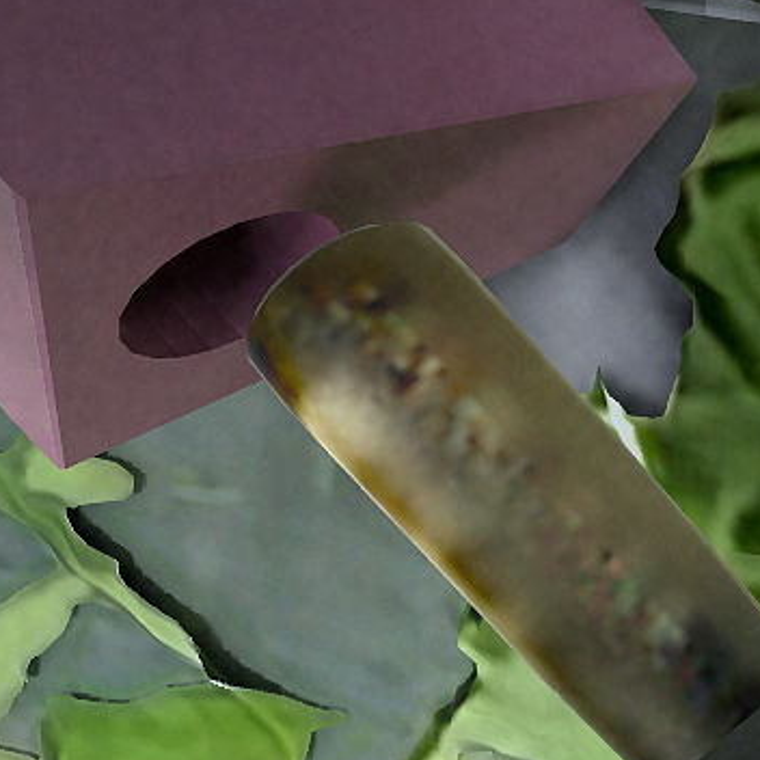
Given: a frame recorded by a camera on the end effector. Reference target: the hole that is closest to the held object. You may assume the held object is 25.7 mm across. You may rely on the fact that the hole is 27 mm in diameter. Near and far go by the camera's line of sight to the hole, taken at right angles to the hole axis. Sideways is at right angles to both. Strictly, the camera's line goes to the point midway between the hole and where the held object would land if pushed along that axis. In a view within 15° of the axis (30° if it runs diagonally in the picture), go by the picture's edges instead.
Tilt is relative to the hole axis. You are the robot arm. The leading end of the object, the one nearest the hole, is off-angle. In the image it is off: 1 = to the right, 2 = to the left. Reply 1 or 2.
2

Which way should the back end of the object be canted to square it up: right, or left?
It should be canted left.

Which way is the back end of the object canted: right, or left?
It's canted right.

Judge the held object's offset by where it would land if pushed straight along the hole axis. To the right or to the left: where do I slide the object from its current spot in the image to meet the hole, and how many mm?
To the left, 8 mm

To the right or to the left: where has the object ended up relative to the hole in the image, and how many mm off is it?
To the right, 8 mm

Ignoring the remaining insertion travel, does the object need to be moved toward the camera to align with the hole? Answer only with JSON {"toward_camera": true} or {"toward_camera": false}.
{"toward_camera": false}

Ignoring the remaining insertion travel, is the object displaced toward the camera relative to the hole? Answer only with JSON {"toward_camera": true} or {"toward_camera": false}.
{"toward_camera": true}

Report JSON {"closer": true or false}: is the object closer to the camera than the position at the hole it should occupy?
{"closer": true}
